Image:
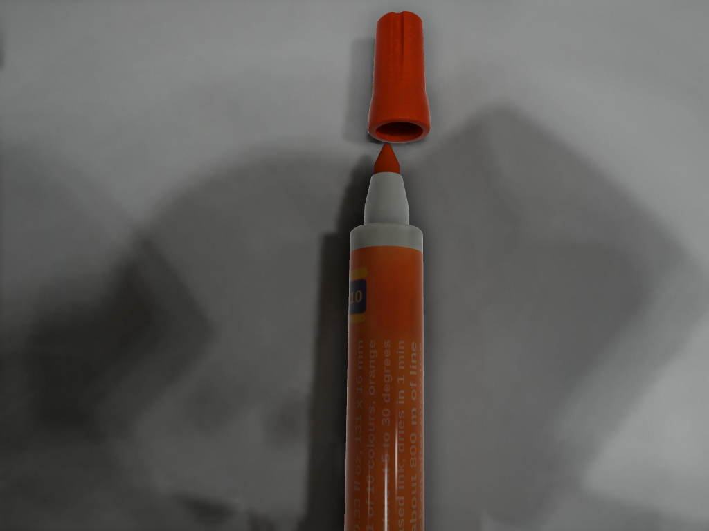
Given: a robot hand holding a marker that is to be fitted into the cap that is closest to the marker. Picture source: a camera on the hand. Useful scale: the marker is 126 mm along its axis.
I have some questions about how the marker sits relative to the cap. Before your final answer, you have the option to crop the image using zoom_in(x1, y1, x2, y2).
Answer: zoom_in(280, 60, 480, 260)
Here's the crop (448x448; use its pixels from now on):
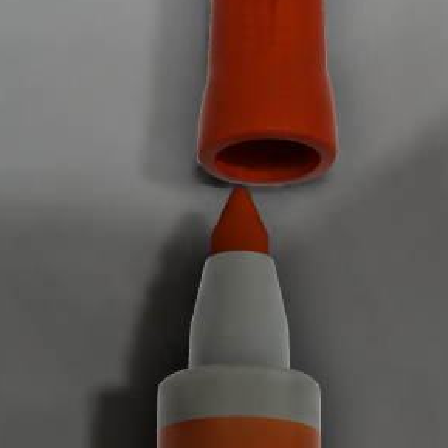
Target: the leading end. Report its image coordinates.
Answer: (240, 186)
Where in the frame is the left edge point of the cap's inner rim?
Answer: (214, 161)
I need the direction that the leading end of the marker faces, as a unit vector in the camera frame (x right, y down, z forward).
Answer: [0.02, -0.98, 0.22]
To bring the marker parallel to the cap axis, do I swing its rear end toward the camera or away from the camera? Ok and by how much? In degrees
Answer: Away, 3°
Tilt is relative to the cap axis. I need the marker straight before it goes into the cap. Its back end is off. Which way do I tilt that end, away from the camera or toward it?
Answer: Away from the camera.
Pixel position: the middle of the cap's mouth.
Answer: (267, 160)
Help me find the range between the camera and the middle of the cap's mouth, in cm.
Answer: 13.2 cm
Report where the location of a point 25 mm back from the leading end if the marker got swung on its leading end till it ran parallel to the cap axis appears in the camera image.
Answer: (238, 421)
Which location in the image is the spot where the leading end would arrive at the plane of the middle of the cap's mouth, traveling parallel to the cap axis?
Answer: (240, 160)
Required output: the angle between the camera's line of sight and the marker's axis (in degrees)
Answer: 65°
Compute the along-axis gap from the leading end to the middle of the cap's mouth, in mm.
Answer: 3 mm
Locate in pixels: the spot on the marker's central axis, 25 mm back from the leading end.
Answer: (238, 417)
